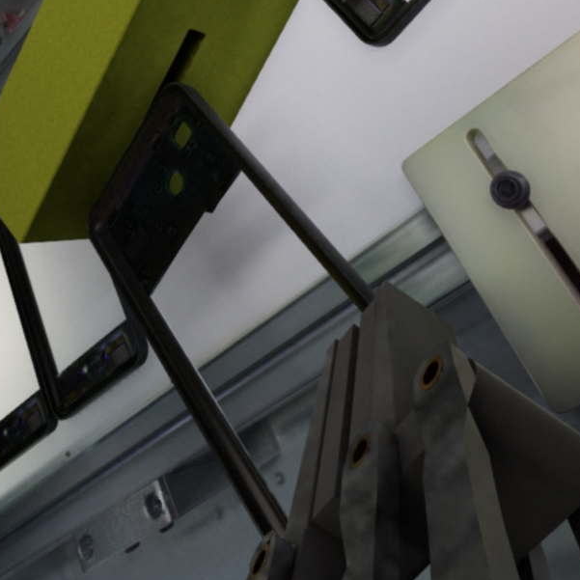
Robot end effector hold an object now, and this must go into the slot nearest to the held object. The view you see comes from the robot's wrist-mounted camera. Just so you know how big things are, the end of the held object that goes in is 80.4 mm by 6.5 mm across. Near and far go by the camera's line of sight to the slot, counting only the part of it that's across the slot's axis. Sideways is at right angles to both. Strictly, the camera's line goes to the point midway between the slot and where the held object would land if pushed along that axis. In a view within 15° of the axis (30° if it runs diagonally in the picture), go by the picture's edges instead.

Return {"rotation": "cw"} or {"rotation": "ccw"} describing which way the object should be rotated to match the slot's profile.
{"rotation": "cw"}

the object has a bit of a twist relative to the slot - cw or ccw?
ccw

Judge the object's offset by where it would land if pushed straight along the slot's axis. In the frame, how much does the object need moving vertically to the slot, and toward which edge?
17.4 mm, toward the top edge

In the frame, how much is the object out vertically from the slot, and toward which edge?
17.4 mm, toward the bottom edge

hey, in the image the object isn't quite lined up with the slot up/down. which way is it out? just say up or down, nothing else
down

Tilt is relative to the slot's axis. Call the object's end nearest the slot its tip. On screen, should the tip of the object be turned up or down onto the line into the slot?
down

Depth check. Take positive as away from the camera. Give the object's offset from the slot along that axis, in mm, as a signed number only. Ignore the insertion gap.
-3.0
